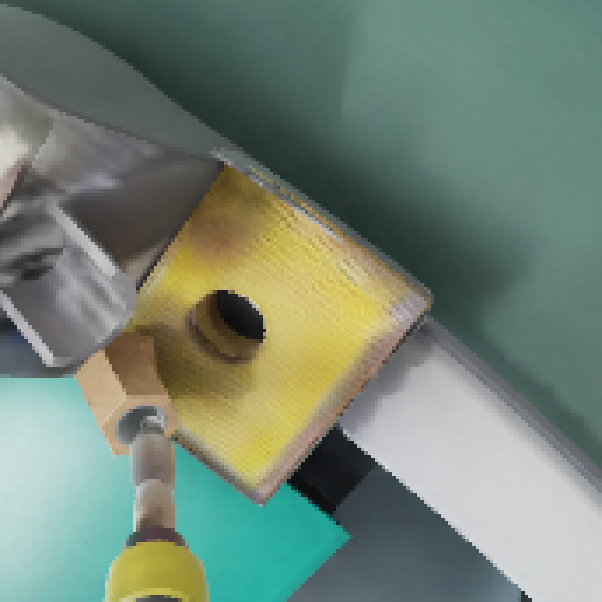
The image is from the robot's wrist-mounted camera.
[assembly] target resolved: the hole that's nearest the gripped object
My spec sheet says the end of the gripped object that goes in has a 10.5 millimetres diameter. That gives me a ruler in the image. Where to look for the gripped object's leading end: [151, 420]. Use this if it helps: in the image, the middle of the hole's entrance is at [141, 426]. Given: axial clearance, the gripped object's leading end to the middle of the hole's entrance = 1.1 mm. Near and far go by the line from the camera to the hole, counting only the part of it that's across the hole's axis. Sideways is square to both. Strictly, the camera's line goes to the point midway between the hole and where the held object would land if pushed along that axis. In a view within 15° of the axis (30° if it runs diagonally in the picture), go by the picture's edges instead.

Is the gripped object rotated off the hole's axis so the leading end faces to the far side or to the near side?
Far side

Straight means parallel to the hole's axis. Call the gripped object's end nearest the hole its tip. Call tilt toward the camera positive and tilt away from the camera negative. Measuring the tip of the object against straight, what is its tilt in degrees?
-17°

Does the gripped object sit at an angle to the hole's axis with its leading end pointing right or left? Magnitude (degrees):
Right, 12 deg
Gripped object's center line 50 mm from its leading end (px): [155, 527]
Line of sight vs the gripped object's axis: 27 deg
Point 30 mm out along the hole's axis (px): [180, 502]
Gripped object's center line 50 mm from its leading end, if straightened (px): [222, 555]
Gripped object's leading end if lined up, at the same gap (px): [142, 429]
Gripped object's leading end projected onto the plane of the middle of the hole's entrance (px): [149, 417]
